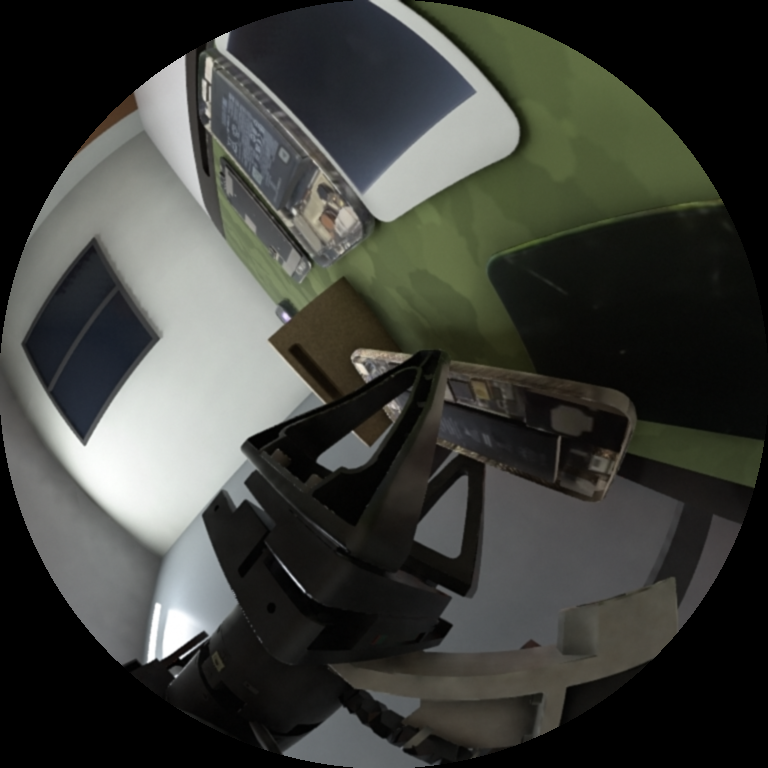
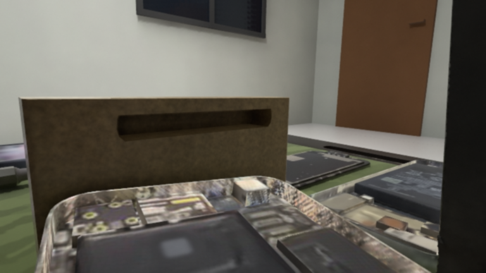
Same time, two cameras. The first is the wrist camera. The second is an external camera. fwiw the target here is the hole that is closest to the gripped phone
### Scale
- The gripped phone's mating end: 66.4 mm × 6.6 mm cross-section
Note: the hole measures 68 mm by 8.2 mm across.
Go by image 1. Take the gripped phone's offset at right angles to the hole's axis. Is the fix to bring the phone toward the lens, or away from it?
Toward the lens, 27 mm.
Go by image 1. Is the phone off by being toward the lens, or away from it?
Away from the lens, 27 mm.
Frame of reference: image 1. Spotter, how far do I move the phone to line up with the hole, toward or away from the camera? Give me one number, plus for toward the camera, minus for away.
+27 mm
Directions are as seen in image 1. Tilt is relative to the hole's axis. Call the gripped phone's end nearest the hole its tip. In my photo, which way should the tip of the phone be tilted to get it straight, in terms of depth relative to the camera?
Away from the camera
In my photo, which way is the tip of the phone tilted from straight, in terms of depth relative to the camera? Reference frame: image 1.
Toward the camera
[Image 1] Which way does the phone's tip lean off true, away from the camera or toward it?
Toward
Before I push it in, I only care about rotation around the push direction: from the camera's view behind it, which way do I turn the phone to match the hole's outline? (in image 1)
Counterclockwise
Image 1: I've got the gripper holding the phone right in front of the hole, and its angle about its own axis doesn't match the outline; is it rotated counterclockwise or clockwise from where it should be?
It's rotated 3° clockwise from where it should be.
